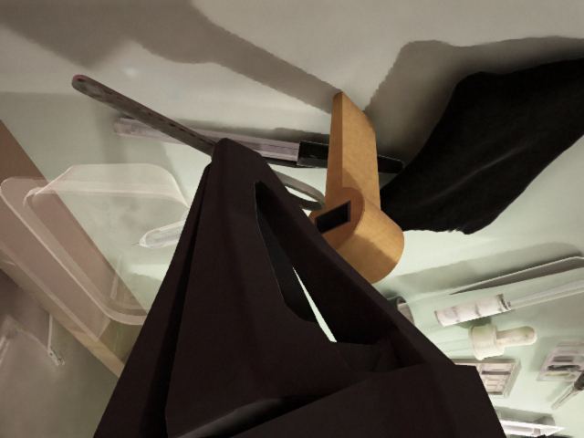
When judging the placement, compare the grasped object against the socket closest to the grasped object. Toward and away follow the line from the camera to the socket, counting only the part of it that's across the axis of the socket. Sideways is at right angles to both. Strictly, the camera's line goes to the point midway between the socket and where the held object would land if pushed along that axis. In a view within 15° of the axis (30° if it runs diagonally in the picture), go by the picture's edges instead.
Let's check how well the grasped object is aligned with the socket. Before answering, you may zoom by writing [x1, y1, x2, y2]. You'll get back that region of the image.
[260, 160, 370, 270]
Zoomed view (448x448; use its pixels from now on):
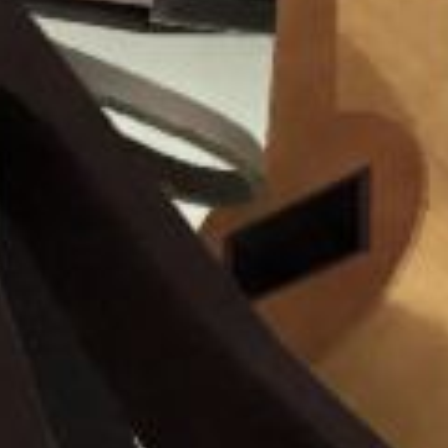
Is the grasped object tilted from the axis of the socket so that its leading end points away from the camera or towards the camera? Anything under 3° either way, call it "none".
Away
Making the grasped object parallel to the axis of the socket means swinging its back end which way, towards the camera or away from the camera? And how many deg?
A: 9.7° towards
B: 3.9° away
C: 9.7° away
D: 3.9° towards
C
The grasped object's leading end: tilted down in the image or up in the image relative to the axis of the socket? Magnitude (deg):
Up, 8.9°
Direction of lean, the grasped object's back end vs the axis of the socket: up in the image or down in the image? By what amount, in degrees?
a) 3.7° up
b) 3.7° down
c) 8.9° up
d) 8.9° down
d
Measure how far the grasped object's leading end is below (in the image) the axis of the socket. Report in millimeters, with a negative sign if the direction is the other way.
-1.4
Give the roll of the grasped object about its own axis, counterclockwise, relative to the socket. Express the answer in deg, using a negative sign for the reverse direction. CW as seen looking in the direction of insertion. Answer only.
-2.1
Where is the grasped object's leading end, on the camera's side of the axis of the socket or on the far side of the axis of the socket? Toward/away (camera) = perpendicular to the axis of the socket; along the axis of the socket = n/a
Far side
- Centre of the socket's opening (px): [293, 242]
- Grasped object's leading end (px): [252, 186]
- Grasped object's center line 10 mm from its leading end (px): [167, 144]
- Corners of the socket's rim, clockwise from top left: [233, 237], [359, 175], [358, 248], [229, 308]
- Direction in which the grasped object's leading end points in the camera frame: [0.69, 0.31, 0.66]
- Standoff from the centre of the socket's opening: 4.5 mm
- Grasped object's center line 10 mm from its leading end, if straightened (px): [169, 119]
